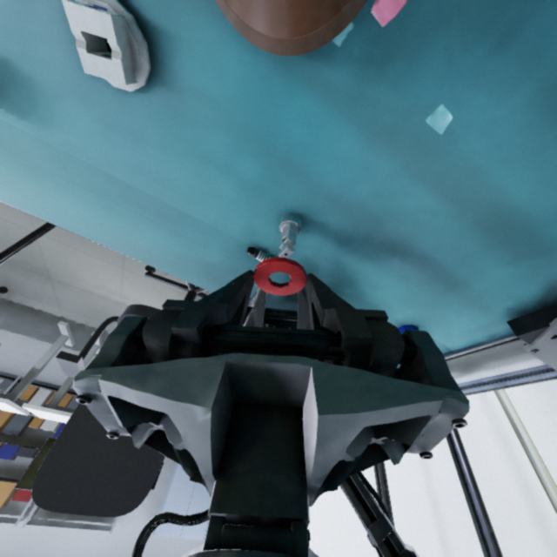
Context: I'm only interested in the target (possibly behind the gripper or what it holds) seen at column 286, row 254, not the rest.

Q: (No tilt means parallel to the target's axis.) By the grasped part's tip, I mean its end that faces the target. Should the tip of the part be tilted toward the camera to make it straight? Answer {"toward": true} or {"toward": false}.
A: {"toward": false}
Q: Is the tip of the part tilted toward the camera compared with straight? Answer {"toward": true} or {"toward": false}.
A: {"toward": true}
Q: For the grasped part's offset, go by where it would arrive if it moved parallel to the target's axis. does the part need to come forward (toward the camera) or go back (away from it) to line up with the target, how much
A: forward, 2.2 mm
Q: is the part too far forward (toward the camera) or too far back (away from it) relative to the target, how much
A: too far back, 2.2 mm
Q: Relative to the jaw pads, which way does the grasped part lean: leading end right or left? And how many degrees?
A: Hard to tell from this view: somewhere between 20° left and 19° right. A closer look or another angle would help.
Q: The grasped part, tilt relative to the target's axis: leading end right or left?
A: left
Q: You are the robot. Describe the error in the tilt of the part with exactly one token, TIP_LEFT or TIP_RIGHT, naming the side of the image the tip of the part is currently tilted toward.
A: TIP_LEFT
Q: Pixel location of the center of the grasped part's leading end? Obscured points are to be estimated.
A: (280, 275)
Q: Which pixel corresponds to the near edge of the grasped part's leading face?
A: (283, 256)
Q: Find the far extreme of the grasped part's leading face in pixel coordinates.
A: (277, 291)
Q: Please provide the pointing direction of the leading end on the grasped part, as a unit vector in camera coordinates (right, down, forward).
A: [0.07, -0.76, 0.64]
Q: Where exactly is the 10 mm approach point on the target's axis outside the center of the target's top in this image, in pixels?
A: (284, 261)
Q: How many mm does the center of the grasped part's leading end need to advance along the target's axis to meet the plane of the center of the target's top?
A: 25.1 mm
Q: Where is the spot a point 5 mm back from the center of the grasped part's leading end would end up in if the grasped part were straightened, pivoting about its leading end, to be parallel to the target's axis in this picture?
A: (279, 280)
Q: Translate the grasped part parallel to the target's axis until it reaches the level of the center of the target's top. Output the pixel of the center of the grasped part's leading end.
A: (283, 256)
